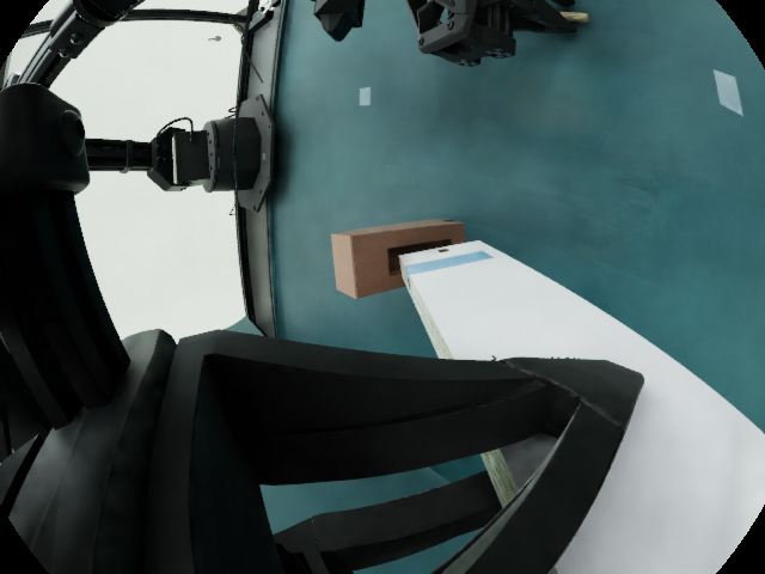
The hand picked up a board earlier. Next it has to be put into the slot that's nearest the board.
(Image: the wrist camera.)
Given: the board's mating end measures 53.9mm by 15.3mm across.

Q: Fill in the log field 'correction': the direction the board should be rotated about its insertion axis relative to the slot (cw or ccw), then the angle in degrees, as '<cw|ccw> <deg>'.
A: cw 8
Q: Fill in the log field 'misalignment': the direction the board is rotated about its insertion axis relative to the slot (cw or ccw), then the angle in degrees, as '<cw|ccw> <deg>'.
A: ccw 8
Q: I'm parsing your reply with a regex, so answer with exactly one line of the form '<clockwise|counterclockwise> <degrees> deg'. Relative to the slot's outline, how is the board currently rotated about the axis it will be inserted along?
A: counterclockwise 8 deg
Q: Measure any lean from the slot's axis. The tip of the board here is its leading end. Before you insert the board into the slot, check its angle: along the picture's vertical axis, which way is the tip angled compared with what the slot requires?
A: Up
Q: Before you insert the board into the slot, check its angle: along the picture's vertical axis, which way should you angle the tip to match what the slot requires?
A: Down
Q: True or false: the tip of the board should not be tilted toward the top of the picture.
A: True
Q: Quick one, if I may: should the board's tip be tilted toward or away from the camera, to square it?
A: Toward
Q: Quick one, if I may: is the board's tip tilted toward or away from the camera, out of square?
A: Away
